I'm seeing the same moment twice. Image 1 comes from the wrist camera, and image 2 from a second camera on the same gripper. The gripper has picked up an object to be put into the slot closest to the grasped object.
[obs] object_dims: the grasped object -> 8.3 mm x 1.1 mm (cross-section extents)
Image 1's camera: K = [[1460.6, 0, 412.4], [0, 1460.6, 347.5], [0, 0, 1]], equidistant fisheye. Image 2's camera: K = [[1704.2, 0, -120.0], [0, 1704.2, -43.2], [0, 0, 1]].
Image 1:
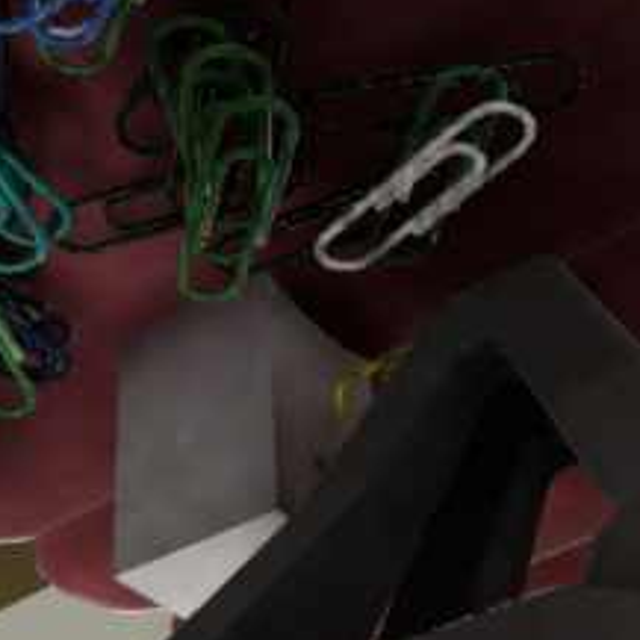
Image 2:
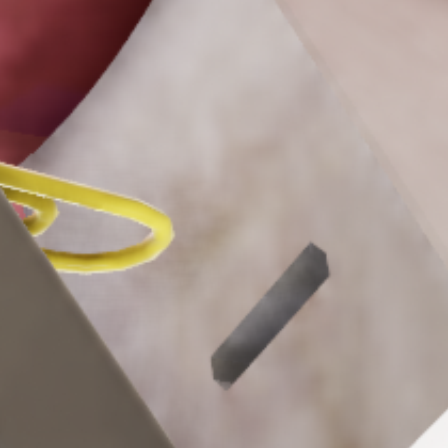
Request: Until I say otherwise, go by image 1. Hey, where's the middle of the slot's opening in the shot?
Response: (337, 477)

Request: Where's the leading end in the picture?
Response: (337, 415)

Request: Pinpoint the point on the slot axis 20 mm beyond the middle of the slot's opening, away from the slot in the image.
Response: (493, 412)

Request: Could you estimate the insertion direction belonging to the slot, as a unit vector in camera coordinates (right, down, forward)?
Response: [-0.85, 0.38, 0.36]

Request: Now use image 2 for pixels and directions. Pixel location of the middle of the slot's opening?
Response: (268, 317)

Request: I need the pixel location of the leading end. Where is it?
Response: (157, 251)

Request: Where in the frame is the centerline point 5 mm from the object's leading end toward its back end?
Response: (78, 232)

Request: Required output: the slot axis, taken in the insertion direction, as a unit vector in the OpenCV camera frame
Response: [0.85, 0.26, 0.46]

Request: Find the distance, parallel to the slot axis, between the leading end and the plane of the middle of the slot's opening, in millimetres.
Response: 2.2 mm

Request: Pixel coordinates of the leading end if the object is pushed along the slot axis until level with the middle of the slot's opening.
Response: (191, 259)

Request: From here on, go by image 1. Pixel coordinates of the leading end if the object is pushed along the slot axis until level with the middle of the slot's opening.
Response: (321, 422)

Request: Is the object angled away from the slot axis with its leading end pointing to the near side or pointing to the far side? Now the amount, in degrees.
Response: 1° to the near side

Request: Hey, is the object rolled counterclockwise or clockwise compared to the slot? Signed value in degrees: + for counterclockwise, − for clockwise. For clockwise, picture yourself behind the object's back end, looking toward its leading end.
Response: -23

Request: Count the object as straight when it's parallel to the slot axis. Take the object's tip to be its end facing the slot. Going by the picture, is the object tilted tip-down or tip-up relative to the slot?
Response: tip-down

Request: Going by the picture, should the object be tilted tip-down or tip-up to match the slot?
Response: tip-up

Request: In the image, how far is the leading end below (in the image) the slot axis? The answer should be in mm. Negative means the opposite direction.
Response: -6.5

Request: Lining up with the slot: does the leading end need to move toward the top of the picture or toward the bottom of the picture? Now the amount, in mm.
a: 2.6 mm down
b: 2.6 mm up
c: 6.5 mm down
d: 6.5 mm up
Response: c

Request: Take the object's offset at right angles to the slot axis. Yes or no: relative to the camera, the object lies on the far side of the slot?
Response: Yes

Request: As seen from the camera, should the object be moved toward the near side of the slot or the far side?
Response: near

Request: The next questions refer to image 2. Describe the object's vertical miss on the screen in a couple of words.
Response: Too far up

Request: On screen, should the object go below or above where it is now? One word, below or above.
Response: below
